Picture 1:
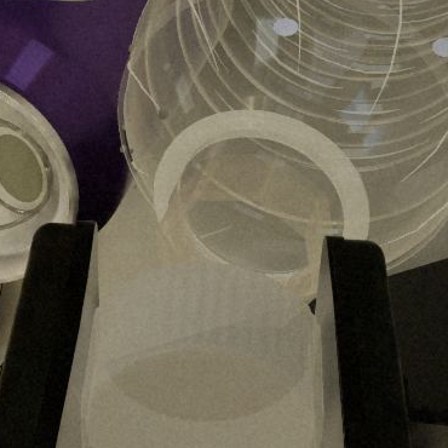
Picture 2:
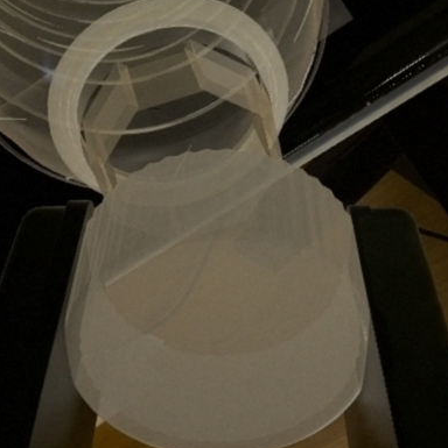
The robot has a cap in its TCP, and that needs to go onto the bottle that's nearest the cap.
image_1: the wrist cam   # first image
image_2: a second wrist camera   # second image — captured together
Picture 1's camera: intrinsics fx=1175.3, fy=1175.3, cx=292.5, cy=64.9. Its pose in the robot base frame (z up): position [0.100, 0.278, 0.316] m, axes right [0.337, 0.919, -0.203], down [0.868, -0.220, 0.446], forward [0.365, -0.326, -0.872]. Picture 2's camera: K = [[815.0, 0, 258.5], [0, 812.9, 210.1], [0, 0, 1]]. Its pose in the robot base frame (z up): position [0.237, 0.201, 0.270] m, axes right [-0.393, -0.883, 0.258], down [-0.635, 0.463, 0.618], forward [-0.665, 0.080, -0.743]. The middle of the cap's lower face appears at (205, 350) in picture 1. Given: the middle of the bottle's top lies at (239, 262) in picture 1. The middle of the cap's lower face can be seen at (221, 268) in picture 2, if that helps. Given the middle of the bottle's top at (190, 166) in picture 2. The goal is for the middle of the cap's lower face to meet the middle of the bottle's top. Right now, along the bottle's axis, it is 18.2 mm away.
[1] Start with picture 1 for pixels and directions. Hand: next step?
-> Swing the cap's tail end 14° left, pivoting on its leading end. Then push it straight on.
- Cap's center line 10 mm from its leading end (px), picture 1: (201, 415)
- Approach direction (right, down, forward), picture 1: [0.20, -0.45, 0.87]
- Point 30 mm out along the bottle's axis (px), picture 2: (253, 351)
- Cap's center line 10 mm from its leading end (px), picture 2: (221, 334)
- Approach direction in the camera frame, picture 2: [-0.26, -0.62, 0.74]
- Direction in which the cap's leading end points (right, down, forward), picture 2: [-0.03, -0.57, 0.82]
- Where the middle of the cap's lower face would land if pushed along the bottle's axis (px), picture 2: (187, 167)
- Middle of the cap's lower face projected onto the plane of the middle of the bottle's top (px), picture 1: (241, 261)
